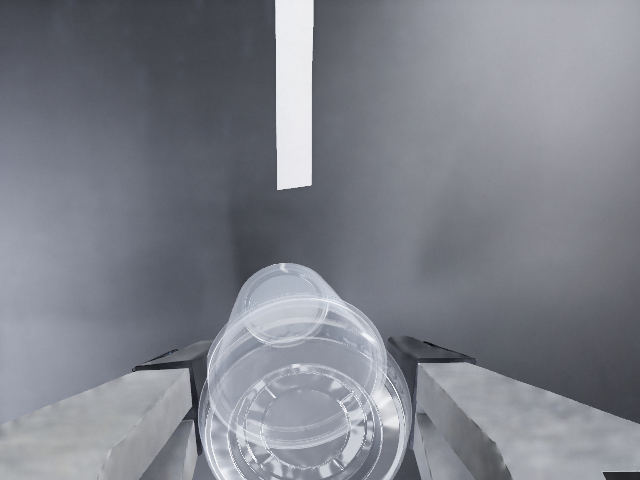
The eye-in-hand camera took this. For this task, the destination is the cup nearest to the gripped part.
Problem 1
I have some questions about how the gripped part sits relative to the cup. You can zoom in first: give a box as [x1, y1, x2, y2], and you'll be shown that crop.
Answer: [110, 120, 470, 480]
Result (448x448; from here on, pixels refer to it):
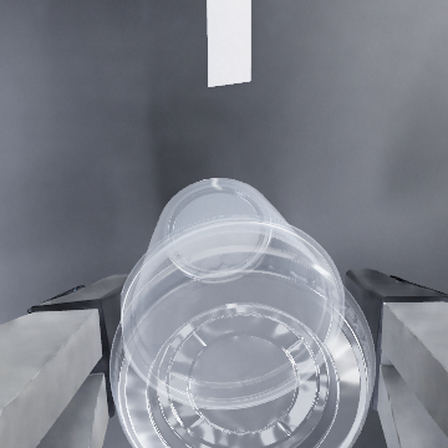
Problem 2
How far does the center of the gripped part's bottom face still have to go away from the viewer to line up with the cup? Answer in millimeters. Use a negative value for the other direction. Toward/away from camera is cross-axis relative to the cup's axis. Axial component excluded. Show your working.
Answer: Leading end at (243, 371), cup at (233, 320)
Gap along the axis ≈ 11.8 mm
Pushed straight on, it lands at (235, 331)
Its miss has a component of 11.0 px away from the viewer
Scale that way ≈ 4.36 px/mm
Offset = 11.0 / 4.36 = 2.5 mm
Answer: -2.5
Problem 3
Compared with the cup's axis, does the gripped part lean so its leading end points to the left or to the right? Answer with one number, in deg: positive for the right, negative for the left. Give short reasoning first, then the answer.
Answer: Leading end at (243, 371)
10 mm back along its center line: (243, 400)
If it were straight, that would be at (250, 409)
The difference has a component of 5.0 px to the left
At about 6.07 px/mm, that's 5.0 / 6.07 = 0.8 mm
Its back end leans asin(0.8 / 10) = 5° that way, so its leading end points to the right
Answer: 5
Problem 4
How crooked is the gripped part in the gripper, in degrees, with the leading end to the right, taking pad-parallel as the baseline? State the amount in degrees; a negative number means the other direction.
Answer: 0
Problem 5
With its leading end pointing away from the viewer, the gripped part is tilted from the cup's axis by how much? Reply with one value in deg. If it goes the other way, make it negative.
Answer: 12
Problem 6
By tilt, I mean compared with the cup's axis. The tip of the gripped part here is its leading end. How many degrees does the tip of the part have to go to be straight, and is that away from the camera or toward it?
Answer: 12°, toward the camera
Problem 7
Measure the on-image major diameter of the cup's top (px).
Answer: 232 px
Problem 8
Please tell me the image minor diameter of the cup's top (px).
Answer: 192 px
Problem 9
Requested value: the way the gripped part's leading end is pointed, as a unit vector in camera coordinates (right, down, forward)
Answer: [-0.03, -0.21, 0.98]
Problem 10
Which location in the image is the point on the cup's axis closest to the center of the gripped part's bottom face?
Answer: (241, 359)
